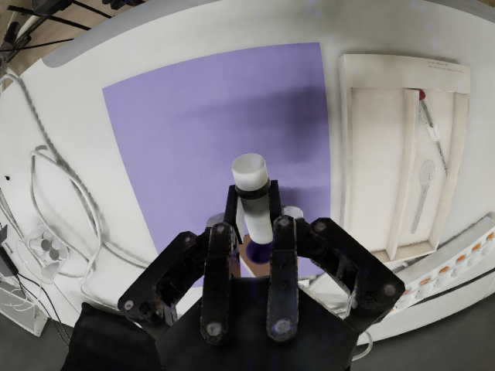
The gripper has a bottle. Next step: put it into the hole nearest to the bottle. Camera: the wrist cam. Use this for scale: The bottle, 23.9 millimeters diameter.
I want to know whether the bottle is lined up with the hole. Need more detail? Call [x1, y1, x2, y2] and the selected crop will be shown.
[180, 120, 340, 280]
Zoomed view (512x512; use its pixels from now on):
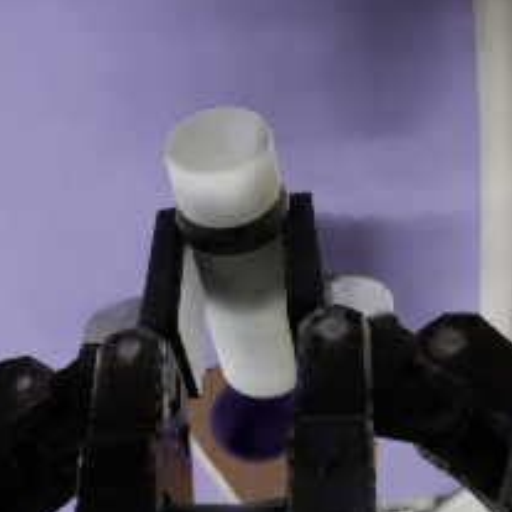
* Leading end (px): (267, 364)
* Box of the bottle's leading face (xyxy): [224, 329, 311, 401]
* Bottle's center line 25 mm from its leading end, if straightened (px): (255, 316)
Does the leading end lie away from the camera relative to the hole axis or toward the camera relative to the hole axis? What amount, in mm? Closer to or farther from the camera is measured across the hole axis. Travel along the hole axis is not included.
0 mm
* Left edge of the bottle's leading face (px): (225, 375)
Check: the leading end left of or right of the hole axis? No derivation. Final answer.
Right
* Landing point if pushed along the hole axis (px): (278, 409)
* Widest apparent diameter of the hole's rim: 91 px
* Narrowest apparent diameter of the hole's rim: 81 px
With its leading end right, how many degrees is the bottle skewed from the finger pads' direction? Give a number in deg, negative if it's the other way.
0
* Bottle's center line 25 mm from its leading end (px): (255, 307)
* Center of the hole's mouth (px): (259, 416)
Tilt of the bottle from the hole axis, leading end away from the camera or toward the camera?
Toward
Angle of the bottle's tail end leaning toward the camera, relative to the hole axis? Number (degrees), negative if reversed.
-6
